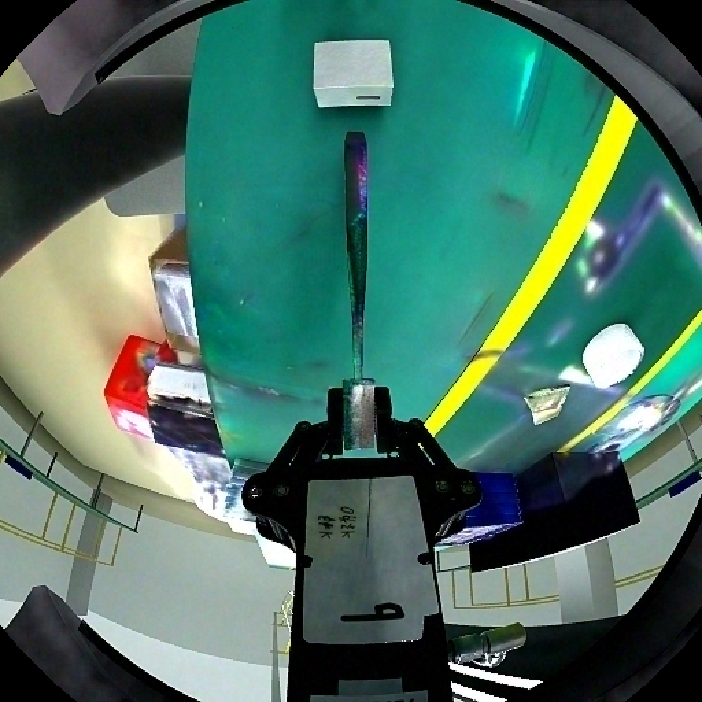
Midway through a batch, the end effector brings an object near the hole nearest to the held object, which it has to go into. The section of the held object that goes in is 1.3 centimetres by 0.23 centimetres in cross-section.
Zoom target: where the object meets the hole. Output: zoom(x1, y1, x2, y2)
zoom(270, 20, 460, 210)
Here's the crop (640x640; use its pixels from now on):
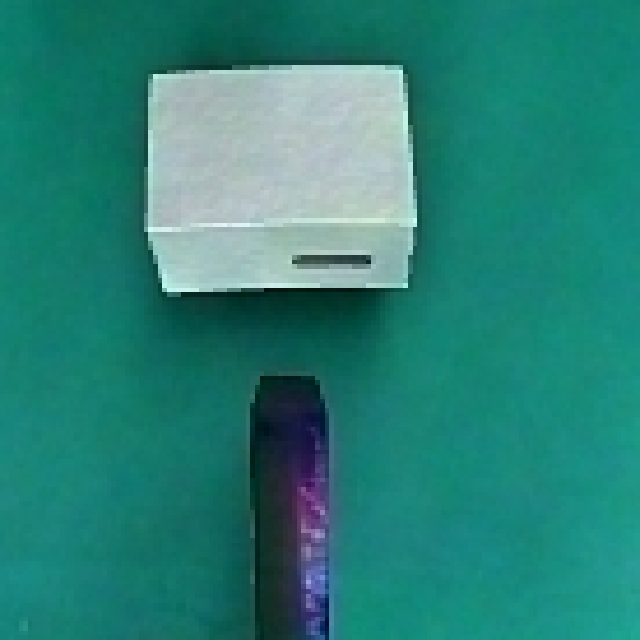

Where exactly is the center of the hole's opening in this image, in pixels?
(333, 261)

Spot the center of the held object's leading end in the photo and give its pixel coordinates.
(288, 378)

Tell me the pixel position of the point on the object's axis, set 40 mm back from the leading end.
(292, 576)

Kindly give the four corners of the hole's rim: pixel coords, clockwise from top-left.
(293, 255), (373, 255), (372, 266), (293, 267)

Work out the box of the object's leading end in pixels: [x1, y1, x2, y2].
[257, 374, 318, 382]

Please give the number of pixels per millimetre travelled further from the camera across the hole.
2.5

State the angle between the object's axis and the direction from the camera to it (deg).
56°

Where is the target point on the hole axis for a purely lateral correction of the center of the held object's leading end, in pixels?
(338, 410)

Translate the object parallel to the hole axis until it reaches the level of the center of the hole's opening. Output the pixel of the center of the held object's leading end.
(284, 222)

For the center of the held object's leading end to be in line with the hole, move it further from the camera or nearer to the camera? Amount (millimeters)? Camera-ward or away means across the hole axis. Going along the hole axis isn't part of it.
further, 15.0 mm

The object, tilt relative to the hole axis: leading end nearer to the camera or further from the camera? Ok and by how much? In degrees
further, 8°

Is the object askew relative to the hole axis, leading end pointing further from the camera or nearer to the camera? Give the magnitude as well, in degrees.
further, 8°

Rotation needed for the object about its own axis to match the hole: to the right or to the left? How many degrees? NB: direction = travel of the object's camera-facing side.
Hard to tell from this view: probably between 22° left and 7° right. I'd look again from closer, or from another side.

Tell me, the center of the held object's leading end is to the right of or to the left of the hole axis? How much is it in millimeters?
left, 8.8 mm
